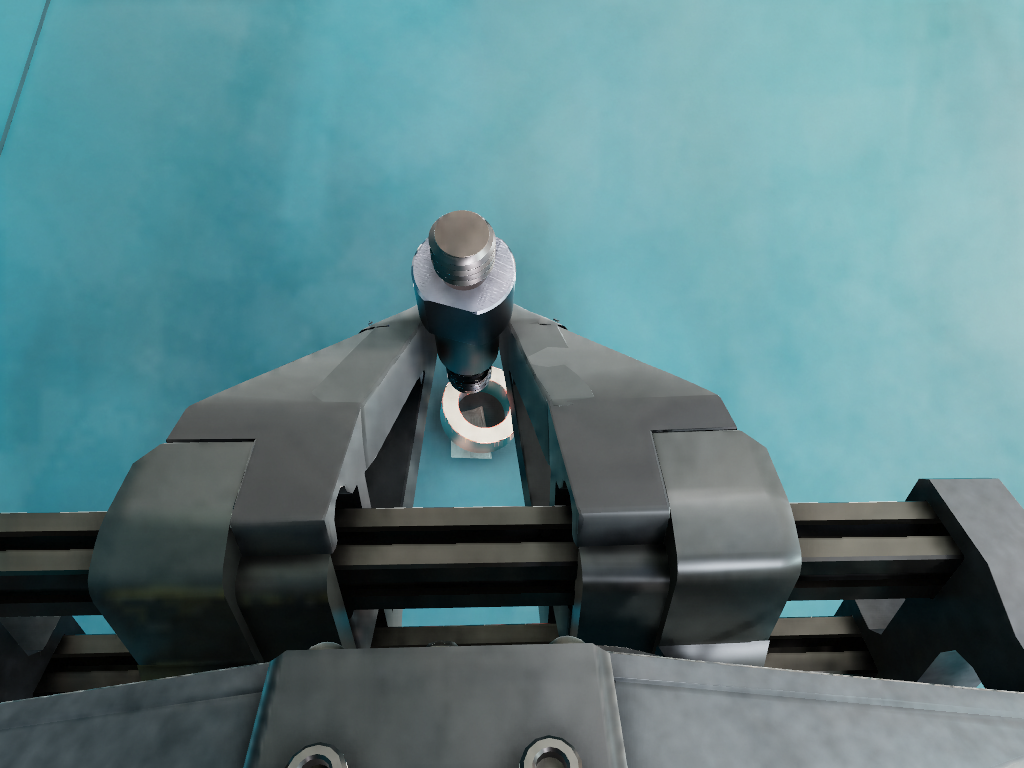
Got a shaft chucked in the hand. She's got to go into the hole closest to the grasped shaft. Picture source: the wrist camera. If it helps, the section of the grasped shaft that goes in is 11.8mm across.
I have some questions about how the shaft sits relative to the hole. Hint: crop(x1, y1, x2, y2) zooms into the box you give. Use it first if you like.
crop(400, 270, 590, 460)
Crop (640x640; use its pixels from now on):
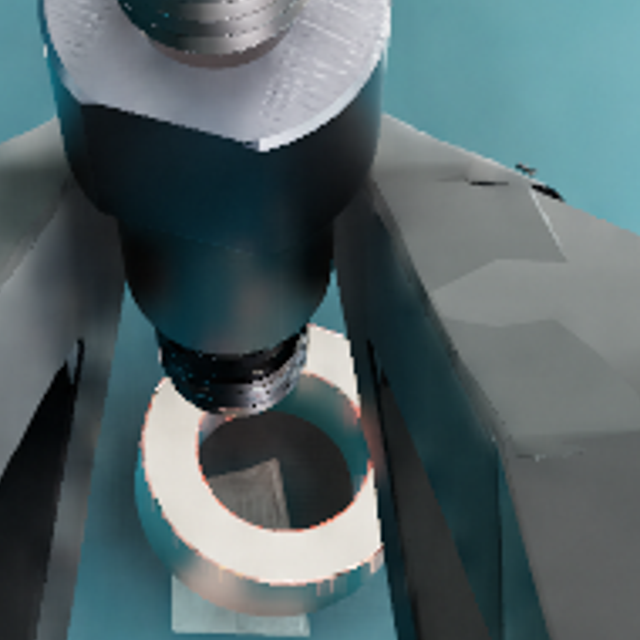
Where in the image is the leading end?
(235, 356)
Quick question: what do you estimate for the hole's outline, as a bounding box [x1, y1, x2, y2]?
[197, 369, 369, 530]
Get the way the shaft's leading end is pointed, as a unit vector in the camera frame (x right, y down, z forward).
[-0.04, 0.35, 0.93]
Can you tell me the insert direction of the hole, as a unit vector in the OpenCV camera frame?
[-0.16, 0.39, 0.91]
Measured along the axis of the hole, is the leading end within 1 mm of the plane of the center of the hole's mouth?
No
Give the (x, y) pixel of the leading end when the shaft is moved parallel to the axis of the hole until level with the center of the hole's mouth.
(211, 450)
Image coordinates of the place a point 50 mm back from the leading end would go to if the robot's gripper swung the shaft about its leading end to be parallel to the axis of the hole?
(322, 16)
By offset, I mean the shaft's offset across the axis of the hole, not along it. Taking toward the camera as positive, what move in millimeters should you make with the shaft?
-2.1 mm
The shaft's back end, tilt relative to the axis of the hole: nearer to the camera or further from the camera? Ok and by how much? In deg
Nearer, 4°
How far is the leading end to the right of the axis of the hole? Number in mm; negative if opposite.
-6.1
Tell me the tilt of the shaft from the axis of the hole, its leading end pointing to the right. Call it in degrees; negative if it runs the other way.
6
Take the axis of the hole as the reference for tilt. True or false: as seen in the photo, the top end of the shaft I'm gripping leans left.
True
